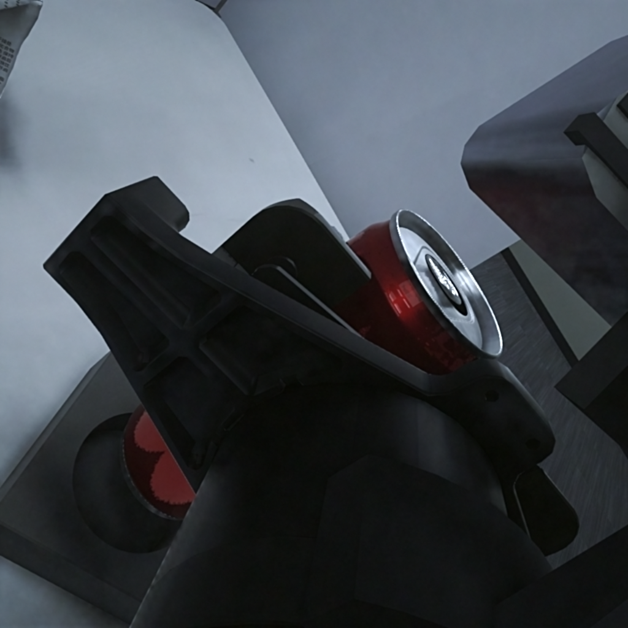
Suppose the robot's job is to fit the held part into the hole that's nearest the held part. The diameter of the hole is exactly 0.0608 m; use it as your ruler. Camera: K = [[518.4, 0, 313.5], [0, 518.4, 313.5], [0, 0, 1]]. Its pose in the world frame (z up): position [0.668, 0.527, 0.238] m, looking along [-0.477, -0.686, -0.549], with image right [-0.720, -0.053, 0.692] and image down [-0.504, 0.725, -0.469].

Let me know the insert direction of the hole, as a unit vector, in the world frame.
[0.00, 0.00, -1.00]

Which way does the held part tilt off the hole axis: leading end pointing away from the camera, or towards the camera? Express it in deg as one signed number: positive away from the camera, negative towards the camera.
-4.4

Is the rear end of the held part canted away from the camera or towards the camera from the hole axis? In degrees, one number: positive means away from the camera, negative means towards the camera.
4.4

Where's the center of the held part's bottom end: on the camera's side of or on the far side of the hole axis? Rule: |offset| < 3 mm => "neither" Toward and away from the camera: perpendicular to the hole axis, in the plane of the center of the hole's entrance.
far side

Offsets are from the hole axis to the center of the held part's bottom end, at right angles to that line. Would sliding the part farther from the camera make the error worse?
Yes

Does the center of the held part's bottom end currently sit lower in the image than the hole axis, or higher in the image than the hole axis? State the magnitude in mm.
0 mm

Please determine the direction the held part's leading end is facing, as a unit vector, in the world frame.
[0.03, 0.08, -1.00]

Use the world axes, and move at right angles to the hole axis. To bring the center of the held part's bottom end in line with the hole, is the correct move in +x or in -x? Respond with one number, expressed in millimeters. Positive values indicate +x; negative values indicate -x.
7

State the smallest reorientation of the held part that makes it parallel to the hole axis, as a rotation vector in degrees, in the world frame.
[-5, 1, 0]
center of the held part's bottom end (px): (173, 460)
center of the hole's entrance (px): (142, 478)
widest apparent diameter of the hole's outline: 141 px
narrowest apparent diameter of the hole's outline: 128 px
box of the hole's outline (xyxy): [72, 412, 201, 553]
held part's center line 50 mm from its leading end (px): (246, 412)
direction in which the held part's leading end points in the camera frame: [-0.71, 0.51, 0.48]
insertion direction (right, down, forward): [-0.69, 0.47, 0.55]
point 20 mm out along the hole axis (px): (167, 464)
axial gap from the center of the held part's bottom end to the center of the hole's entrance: 10 mm
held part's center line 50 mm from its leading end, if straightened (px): (242, 420)
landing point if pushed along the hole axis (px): (161, 466)
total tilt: 4.9 deg
